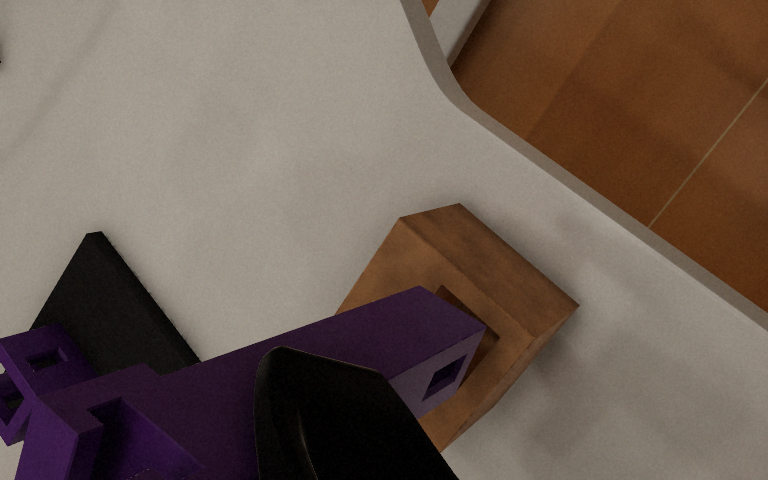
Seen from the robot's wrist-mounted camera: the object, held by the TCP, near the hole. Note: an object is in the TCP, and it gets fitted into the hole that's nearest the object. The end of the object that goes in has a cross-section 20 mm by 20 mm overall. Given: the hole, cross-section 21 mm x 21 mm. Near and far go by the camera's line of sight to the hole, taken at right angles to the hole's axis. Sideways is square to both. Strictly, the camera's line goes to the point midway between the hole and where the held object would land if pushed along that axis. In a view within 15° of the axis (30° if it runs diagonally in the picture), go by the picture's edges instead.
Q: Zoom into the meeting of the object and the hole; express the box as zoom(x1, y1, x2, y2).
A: zoom(350, 190, 610, 450)
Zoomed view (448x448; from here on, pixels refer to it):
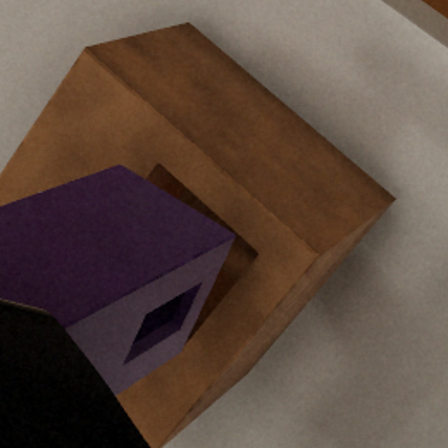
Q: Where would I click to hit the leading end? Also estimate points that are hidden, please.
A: (155, 254)
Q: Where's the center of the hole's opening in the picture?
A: (171, 255)
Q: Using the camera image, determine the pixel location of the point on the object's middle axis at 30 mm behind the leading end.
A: (47, 308)
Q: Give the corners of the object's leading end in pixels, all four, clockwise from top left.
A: (126, 164), (238, 232), (185, 346), (78, 275)
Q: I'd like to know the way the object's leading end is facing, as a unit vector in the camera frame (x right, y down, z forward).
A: [0.51, -0.11, 0.85]
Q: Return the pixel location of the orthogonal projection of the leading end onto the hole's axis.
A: (122, 283)
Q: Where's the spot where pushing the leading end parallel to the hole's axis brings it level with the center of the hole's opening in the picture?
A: (203, 227)
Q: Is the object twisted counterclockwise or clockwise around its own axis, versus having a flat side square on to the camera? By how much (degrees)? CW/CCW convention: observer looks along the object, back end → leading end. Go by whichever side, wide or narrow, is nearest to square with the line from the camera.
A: counterclockwise, 35°
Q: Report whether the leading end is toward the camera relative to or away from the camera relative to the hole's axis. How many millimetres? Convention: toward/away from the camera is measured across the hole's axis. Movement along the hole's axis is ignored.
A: toward, 7.3 mm
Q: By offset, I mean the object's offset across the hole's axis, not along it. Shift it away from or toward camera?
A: Away
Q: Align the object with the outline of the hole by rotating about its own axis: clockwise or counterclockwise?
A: clockwise
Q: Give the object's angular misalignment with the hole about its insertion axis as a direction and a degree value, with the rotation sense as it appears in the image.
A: anticlockwise 12 deg
